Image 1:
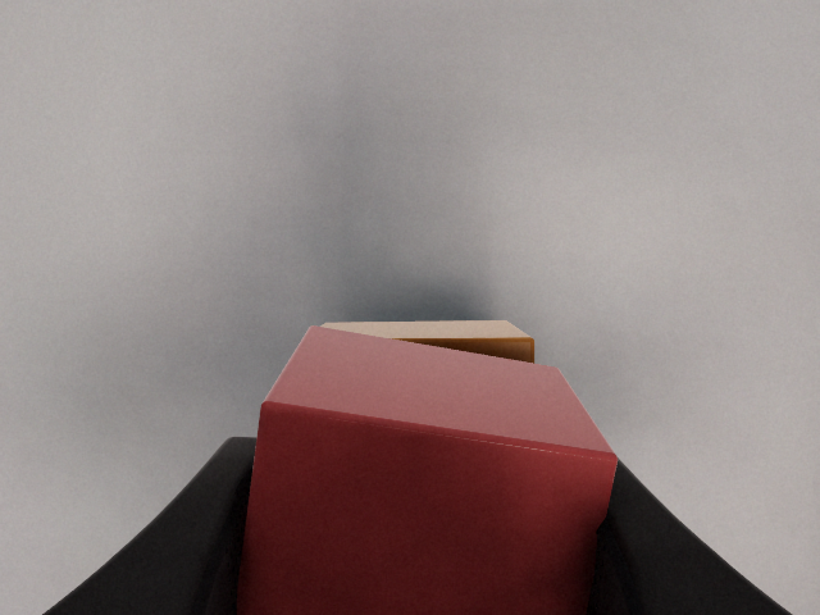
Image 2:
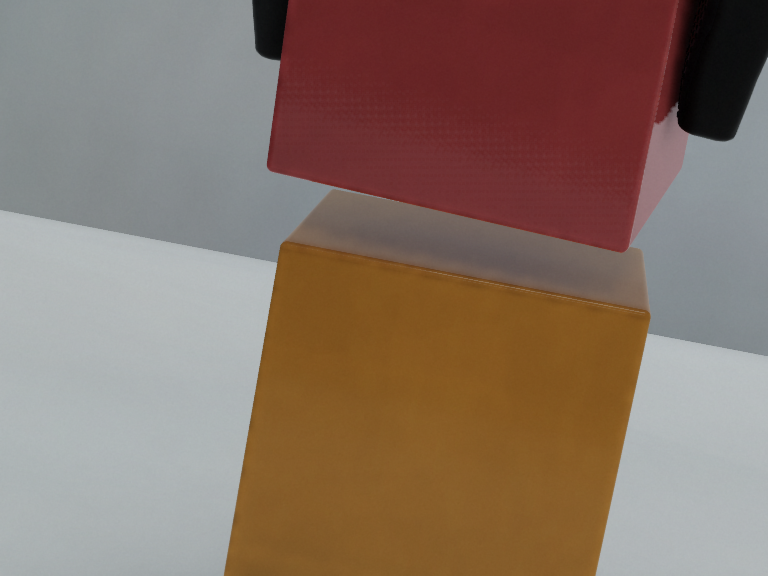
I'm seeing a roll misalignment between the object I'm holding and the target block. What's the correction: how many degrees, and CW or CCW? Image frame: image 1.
9° CCW
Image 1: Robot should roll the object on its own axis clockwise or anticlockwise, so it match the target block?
anticlockwise
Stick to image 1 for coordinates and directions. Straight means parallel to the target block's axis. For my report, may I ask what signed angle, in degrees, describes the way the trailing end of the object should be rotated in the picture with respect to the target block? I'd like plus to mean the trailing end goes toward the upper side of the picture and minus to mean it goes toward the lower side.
+7°
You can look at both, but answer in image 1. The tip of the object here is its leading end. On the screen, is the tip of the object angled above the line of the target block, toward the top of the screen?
Yes
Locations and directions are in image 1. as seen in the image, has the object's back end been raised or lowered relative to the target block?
it's been lowered.
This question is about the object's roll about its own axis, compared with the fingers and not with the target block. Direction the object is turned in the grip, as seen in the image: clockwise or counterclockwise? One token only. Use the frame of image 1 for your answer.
clockwise
